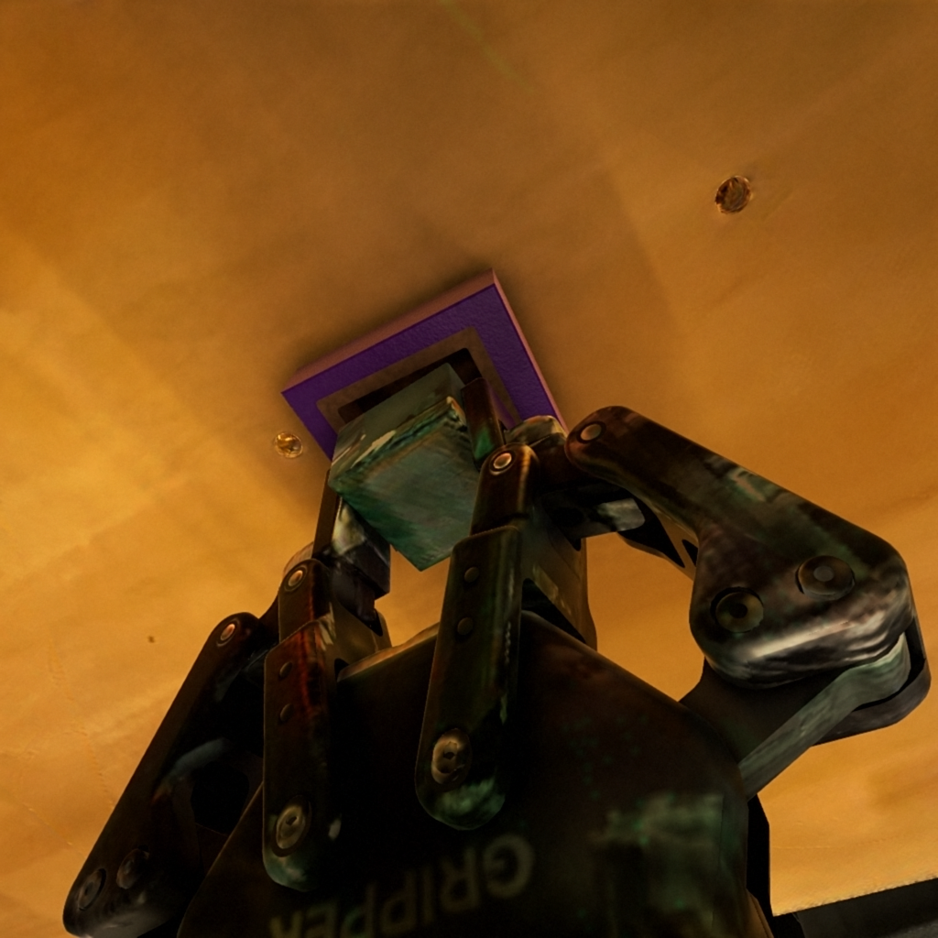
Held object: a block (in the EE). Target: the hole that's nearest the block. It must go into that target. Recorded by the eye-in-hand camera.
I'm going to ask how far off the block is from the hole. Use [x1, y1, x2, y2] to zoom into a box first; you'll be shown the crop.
[200, 250, 600, 650]
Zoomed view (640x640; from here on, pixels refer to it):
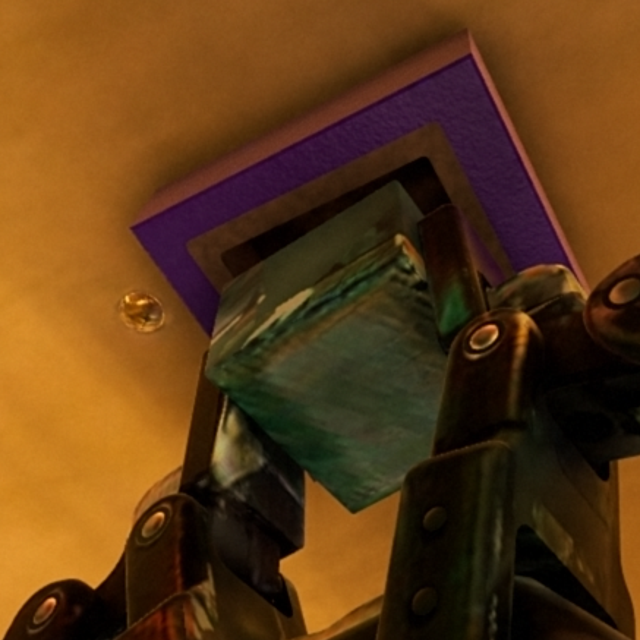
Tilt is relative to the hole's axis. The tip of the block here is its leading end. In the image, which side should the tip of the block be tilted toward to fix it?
Right
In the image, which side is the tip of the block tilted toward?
Left
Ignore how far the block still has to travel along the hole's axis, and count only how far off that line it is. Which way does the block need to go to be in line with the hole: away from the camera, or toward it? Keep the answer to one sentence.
It needs to go away from the camera.
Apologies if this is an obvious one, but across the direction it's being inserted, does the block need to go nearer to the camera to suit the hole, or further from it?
further
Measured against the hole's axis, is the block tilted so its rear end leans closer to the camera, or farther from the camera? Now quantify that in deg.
farther, 5 degrees
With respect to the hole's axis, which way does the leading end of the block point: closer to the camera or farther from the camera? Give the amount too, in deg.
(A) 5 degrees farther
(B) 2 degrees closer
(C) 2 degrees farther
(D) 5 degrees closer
D
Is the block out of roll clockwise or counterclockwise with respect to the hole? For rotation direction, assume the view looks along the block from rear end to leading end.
counterclockwise
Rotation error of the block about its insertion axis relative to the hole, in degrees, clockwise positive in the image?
-6
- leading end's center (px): [370, 308]
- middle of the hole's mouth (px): [379, 305]
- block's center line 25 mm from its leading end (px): [375, 391]
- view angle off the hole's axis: 28 degrees
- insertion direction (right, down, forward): [0.00, -0.51, 0.86]
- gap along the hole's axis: 5 mm
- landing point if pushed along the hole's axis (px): [371, 296]
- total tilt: 7 degrees
